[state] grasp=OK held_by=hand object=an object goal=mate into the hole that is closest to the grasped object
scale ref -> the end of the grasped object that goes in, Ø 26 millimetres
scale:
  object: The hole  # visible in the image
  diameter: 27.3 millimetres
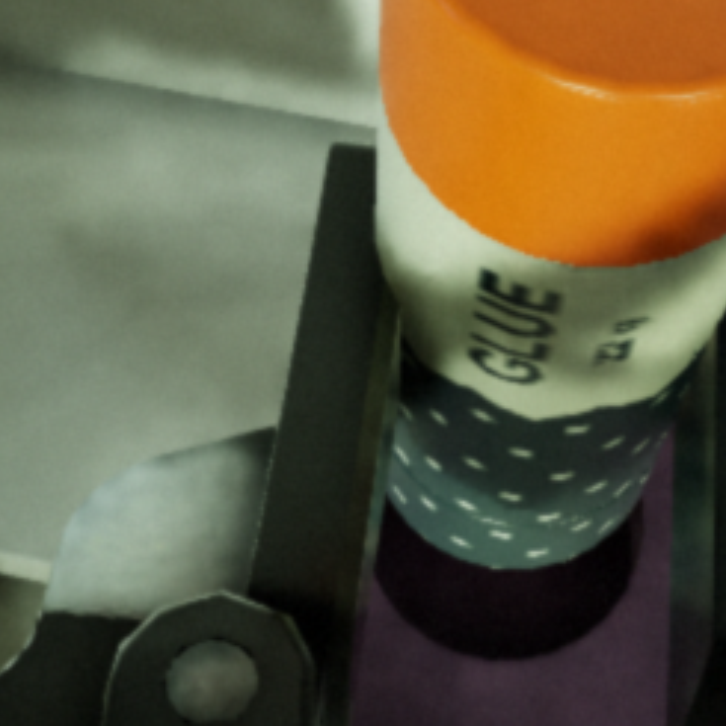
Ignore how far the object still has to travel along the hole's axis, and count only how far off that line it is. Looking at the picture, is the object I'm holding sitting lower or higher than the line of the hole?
higher
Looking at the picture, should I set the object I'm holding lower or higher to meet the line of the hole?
lower
